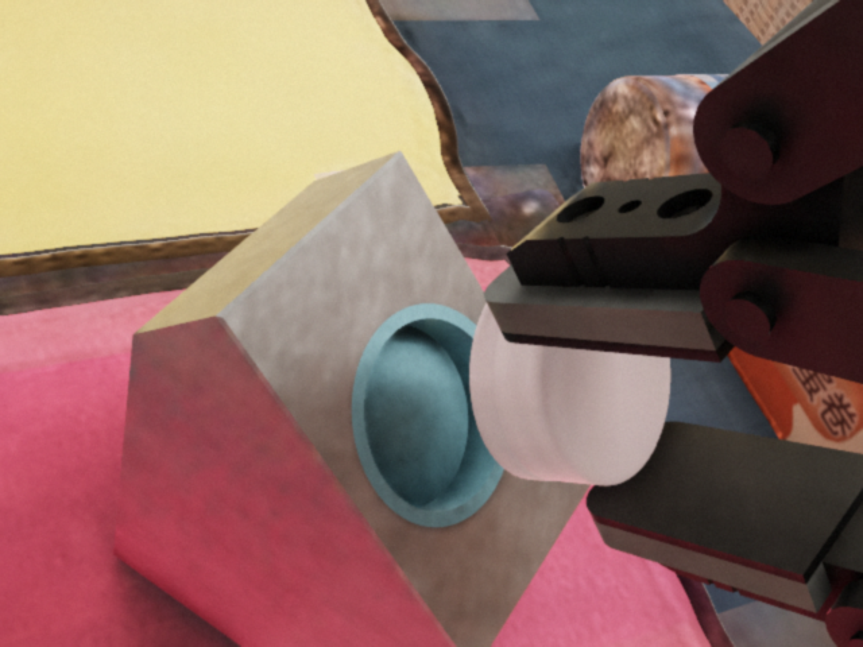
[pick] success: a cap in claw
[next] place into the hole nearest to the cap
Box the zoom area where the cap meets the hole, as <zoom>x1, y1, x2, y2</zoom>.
<zoom>290, 150, 770, 630</zoom>
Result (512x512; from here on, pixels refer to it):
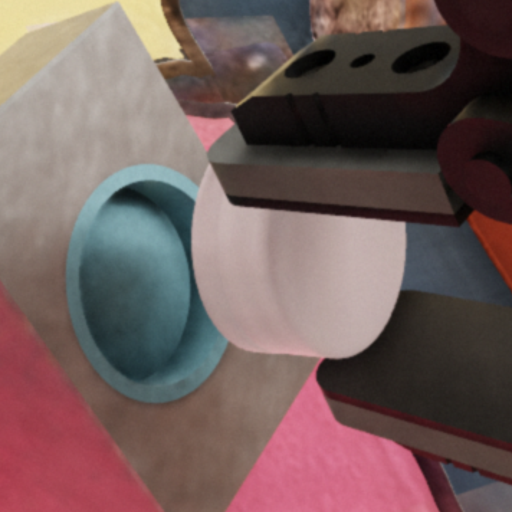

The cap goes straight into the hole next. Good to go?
Not yet. Tilt the cap's rear end 6° up in the image and 4° towards the camera, pivoting on its leading end. Move the cap 5.2 mm down in the image and 4.0 mm away from the camera. Then slide it straight in.
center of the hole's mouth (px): (157, 281)
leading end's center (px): (262, 239)
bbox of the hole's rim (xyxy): [79, 180, 226, 386]
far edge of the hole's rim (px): (226, 274)
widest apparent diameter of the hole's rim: 206 px
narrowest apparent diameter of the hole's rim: 146 px
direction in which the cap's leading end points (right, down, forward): [-0.74, 0.02, 0.67]
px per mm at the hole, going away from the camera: 4.3
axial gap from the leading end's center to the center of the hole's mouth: 26.6 mm
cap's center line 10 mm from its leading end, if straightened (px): (317, 233)
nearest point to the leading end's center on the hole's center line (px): (283, 272)
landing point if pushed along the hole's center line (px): (137, 252)
